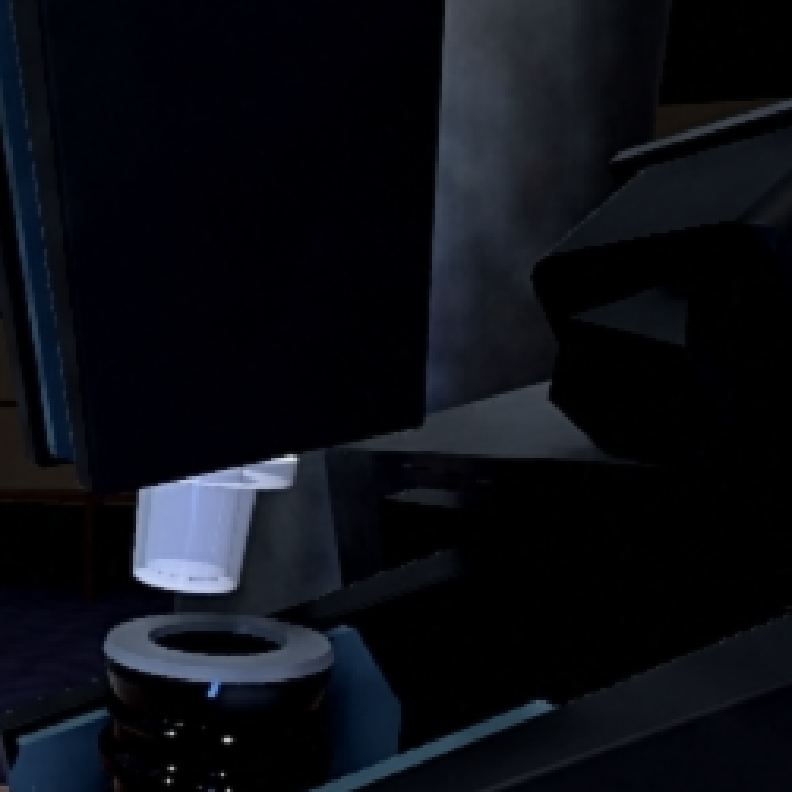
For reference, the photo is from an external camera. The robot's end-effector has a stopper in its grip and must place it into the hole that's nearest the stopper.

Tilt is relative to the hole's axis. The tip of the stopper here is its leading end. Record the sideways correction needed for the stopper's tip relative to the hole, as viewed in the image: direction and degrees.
Right, 6°
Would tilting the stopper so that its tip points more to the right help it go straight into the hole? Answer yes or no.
yes
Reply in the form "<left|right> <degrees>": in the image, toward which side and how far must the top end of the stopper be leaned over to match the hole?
left 6
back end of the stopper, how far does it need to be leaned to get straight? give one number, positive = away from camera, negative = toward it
+3°
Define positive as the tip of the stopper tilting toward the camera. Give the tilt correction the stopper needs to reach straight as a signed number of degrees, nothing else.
3
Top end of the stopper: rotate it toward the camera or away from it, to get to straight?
Away
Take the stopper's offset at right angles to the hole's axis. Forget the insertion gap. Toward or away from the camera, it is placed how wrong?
Too far away from the camera
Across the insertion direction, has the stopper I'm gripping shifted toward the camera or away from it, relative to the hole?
It has shifted away from the camera.
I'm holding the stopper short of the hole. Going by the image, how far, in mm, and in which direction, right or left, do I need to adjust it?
3 mm, right
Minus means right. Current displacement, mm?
3 mm
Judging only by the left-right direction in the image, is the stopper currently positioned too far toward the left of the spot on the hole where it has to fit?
Yes
